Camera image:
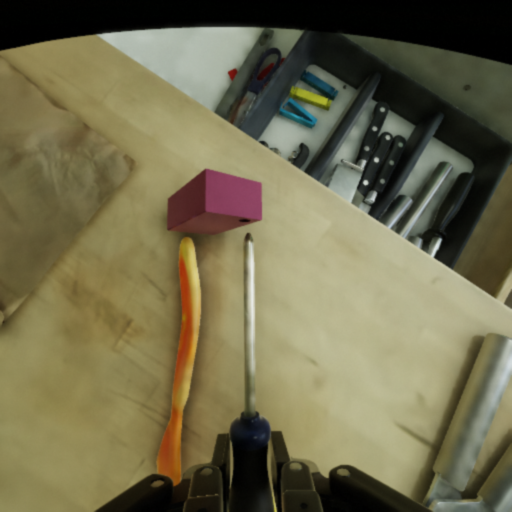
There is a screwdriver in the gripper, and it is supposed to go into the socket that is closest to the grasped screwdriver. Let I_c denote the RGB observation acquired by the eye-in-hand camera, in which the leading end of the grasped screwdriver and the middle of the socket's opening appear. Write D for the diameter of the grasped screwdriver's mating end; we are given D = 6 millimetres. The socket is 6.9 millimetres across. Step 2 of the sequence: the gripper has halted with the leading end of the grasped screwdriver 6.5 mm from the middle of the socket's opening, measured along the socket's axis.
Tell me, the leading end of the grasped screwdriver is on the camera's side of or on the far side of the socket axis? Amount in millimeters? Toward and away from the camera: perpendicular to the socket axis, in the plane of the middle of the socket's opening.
Hard to tell from this view: somewhere between 2.0 mm to the camera's side and 9.0 mm to the far side. I'd look again from closer, or from another side.
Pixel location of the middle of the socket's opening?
(244, 220)
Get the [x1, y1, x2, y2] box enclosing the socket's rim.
[238, 219, 250, 222]
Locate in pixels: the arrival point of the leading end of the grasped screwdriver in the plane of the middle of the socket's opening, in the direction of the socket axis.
(248, 221)
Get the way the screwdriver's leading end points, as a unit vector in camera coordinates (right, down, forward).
[-0.01, -1.00, 0.09]
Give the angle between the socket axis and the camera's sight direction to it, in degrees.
77°
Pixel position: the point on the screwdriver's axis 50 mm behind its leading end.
(249, 322)
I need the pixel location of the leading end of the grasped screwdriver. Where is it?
(248, 232)
